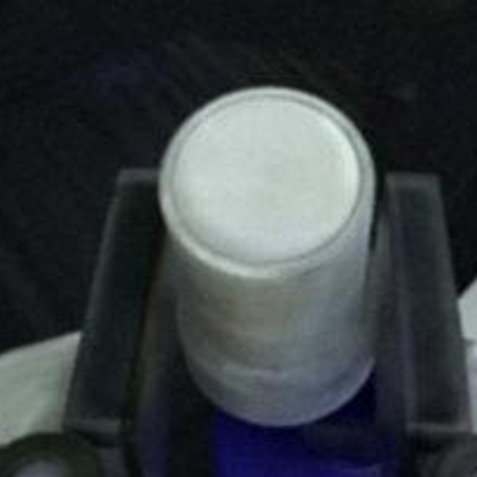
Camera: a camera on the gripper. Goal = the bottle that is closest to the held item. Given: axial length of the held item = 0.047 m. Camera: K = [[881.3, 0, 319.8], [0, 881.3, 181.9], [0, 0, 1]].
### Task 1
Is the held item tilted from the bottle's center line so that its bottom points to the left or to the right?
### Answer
left
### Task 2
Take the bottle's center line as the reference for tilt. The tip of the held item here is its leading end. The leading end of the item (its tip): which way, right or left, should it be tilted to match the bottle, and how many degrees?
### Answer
Right, 4.2°
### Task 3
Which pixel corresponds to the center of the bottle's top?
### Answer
(343,359)
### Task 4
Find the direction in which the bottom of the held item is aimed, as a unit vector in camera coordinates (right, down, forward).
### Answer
[-0.01, 0.46, 0.89]
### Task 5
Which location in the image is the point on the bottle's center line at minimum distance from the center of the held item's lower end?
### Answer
(337,323)
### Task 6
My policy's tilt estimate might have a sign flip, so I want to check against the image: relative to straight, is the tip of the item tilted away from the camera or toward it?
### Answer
The tip is tilted away from the camera.
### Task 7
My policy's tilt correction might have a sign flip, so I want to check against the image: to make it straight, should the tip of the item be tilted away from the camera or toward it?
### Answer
The tip should be tilted toward the camera.
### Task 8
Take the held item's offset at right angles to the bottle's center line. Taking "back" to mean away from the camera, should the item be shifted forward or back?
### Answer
forward
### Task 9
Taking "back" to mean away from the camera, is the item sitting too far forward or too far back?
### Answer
too far back
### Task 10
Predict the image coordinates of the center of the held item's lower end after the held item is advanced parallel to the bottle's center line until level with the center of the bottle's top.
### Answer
(289,362)
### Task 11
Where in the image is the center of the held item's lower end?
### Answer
(280,326)
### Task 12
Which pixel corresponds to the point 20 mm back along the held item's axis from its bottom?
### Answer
(276,275)
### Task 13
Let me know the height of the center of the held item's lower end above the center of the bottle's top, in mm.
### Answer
9.9 mm
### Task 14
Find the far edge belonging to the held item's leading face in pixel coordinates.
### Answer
(264,237)
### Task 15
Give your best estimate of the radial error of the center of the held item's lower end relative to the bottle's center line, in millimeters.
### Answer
8.3 mm
